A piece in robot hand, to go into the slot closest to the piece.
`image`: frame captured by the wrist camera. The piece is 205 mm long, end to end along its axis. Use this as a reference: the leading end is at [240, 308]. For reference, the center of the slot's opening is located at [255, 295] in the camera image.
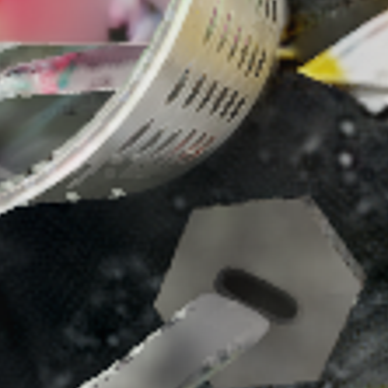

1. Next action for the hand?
It's lined up and straight, so slide it straight in.
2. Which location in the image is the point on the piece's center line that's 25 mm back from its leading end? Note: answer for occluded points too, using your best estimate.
[222, 323]
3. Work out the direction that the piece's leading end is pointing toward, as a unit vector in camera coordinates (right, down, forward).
[0.16, -0.20, 0.97]
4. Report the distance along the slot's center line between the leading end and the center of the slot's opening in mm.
Can't tell exactly from nearly end-on: probably 10 to 37 mm. A look from the side would settle it.
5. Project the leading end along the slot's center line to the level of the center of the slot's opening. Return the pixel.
[250, 300]
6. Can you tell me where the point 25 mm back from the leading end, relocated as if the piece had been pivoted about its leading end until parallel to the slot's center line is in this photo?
[223, 322]
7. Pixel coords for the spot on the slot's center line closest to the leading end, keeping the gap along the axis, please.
[245, 304]
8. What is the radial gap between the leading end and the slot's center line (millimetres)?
2
